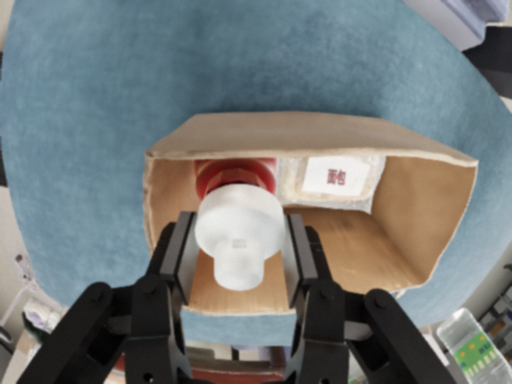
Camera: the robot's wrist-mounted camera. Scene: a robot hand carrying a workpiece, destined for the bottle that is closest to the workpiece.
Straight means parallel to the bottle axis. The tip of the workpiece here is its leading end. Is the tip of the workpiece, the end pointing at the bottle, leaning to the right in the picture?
Yes
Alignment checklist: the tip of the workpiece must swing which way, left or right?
left
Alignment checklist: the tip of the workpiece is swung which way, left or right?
right
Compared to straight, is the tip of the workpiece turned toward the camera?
Yes
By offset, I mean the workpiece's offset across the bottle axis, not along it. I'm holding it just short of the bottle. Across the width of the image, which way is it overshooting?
To the right.
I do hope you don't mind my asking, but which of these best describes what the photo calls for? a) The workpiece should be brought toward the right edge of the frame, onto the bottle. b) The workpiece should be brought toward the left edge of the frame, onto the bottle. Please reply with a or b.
b
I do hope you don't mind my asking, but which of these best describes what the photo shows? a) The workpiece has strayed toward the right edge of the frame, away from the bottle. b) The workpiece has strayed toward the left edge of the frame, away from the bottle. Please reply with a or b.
a
